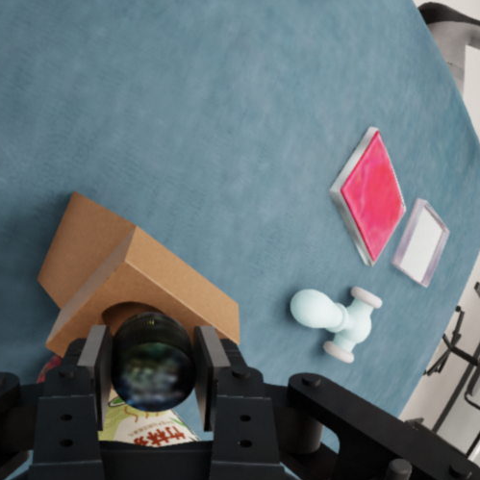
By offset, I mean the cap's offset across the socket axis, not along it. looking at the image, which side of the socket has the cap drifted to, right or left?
right
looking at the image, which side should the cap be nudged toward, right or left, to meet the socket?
left
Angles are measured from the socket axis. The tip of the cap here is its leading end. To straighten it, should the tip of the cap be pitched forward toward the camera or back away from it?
The tip should be pitched forward toward the camera.
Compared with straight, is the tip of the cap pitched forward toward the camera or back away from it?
The tip is pitched back away from the camera.
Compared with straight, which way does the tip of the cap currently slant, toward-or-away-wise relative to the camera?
Away from the camera
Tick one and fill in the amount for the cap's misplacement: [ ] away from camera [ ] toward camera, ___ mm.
Toward camera, 3.1 mm
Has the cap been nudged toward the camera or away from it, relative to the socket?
Toward it
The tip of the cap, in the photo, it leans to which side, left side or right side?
left
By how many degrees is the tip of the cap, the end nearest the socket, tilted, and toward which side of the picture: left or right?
7° to the left
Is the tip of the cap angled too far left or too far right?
Too far left
